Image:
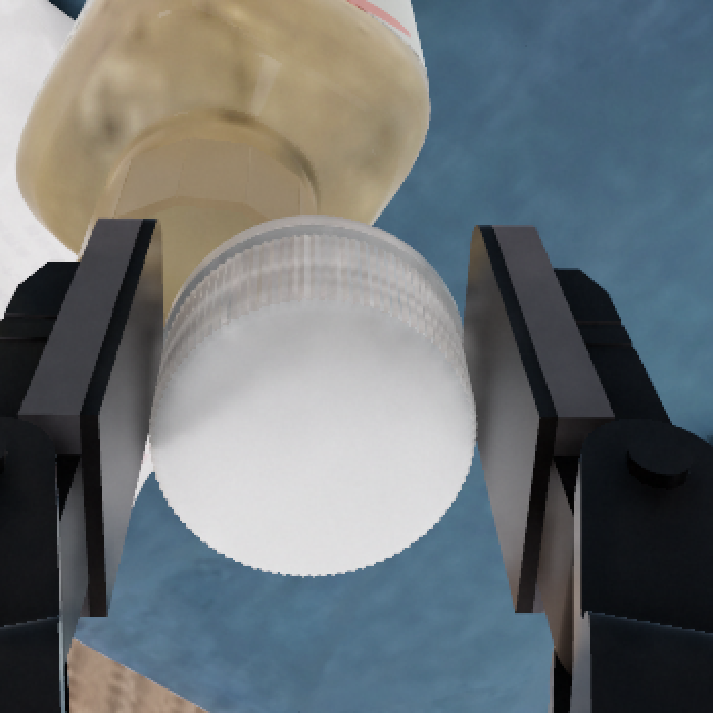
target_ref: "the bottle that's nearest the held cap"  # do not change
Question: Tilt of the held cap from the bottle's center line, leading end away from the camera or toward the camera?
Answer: away
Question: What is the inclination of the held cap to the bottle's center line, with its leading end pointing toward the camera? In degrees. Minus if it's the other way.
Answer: -8
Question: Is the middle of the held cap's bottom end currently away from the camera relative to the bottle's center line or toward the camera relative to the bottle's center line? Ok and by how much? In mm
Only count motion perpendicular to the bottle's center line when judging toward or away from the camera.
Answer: away, 2.4 mm
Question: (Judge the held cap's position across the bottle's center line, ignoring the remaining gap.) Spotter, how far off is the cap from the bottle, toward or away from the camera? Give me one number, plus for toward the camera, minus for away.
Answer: -2.4 mm
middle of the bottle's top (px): (197, 304)
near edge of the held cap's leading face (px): (326, 213)
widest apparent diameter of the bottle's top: 251 px
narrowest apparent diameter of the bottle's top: 205 px
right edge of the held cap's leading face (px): (462, 360)
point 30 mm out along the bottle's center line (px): (168, 481)
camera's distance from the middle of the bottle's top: 14.4 cm
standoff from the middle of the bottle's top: 5.4 mm
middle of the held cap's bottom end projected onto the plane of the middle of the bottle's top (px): (313, 326)
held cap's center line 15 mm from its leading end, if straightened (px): (313, 438)
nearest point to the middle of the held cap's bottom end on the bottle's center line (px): (193, 330)
